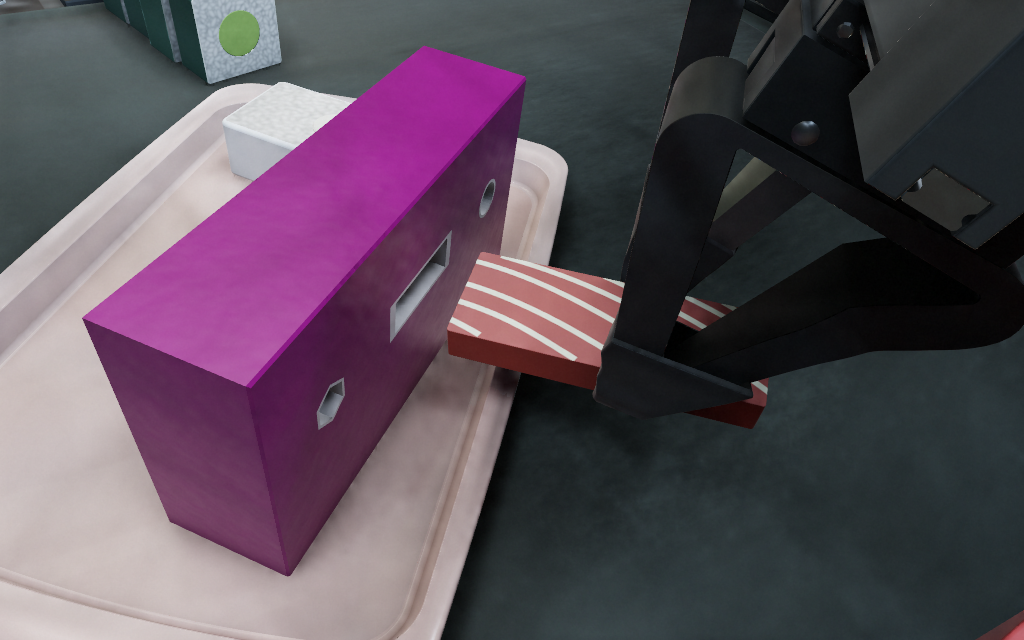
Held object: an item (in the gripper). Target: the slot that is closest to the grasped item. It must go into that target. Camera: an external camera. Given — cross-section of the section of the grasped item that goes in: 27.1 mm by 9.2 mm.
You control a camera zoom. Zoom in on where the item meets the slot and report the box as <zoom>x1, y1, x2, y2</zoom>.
<zoom>340, 120, 690, 470</zoom>
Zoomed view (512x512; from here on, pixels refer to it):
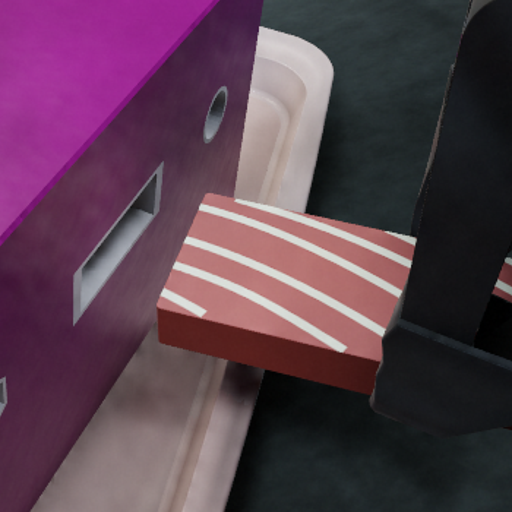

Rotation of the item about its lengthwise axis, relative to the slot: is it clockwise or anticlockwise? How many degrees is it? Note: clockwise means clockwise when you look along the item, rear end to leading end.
anticlockwise, 6°

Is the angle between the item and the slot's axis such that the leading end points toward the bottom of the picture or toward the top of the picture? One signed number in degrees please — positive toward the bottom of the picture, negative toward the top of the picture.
7

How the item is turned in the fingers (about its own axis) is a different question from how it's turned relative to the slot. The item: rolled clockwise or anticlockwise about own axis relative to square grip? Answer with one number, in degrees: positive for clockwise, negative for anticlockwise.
-6

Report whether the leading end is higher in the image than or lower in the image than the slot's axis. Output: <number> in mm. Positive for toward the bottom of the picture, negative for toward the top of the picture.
0.4
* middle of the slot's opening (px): (120, 239)
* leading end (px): (181, 264)
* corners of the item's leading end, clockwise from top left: (205, 191), (206, 228), (155, 342), (152, 306)
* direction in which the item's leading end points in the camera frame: [-0.96, -0.23, 0.16]
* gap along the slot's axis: 11.4 mm
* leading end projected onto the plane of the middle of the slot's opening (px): (119, 242)
